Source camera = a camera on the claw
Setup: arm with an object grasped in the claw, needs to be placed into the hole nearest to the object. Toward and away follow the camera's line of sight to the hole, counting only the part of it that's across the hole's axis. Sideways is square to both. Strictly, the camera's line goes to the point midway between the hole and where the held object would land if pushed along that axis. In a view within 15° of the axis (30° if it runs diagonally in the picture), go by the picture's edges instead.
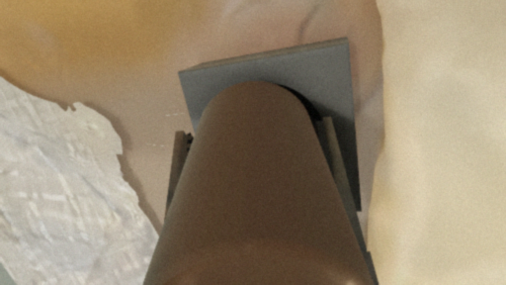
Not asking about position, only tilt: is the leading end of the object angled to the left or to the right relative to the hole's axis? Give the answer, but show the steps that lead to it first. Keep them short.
Leading end at (255, 136)
50 mm back along its center line: (255, 192)
If it were straight, that would be at (219, 189)
The difference has a component of 32.3 px to the right
At about 2.88 px/mm, that's 32.3 / 2.88 = 11.2 mm
Its tail end leans asin(11.2 / 50) = 13° that way, so its leading end points to the left
So: left
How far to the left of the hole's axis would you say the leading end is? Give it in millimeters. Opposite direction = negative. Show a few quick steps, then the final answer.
Leading end at (255, 136), hole at (268, 138)
Gap along the axis ≈ 6.7 mm
Pushed straight in, it lands at (258, 131)
Its miss has a component of 12.3 px to the left
Scale that way ≈ 1.93 px/mm
Offset = 12.3 / 1.93 = 6.4 mm
So: 6.4
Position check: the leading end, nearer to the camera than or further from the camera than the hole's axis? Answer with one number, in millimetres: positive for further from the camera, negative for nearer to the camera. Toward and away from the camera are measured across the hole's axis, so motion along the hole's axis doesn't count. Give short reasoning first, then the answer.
Leading end at (255, 136), hole at (268, 138)
Gap along the axis ≈ 6.7 mm
Pushed straight in, it lands at (258, 131)
Its miss has a component of 0.5 px nearer to the camera
Scale that way ≈ 1.74 px/mm
Offset = 0.5 / 1.74 = 0.3 mm
So: -0.3
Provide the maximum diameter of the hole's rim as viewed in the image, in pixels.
112 px
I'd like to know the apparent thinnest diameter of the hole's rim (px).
101 px
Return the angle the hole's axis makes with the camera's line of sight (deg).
26°
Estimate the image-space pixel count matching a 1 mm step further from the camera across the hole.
1.7
